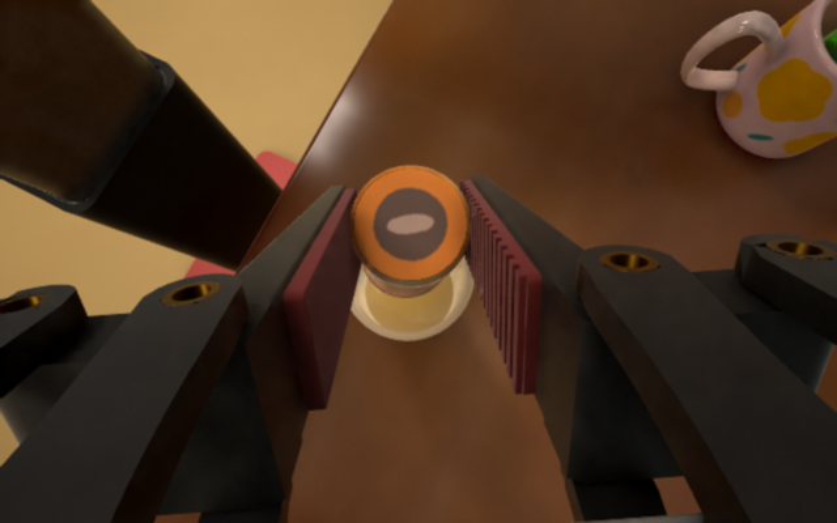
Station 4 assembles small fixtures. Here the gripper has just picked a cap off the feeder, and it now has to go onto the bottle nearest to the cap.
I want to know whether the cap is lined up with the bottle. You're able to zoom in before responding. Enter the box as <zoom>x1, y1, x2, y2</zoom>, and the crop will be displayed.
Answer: <zoom>300, 150, 530, 380</zoom>
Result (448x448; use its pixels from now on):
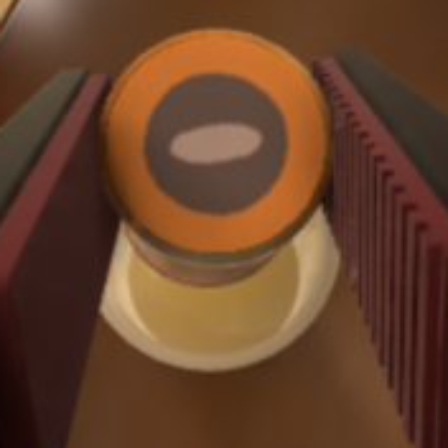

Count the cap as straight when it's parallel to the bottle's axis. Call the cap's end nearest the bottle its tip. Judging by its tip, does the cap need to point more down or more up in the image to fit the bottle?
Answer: down

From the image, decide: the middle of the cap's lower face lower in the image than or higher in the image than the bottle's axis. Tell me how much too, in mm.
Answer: lower, 2 mm

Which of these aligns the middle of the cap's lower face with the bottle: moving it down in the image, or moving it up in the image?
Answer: up

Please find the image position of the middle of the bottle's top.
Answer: (206, 194)

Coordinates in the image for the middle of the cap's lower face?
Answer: (218, 159)

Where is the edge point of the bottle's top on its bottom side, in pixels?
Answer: (206, 281)

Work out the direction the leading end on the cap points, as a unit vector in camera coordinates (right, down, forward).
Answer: [0.00, 0.09, 1.00]

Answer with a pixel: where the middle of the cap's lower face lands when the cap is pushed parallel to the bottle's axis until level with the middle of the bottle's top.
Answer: (218, 203)

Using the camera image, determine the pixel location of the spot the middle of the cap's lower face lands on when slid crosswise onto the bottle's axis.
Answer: (203, 148)

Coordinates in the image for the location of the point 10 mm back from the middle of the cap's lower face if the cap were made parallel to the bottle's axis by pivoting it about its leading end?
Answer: (217, 141)
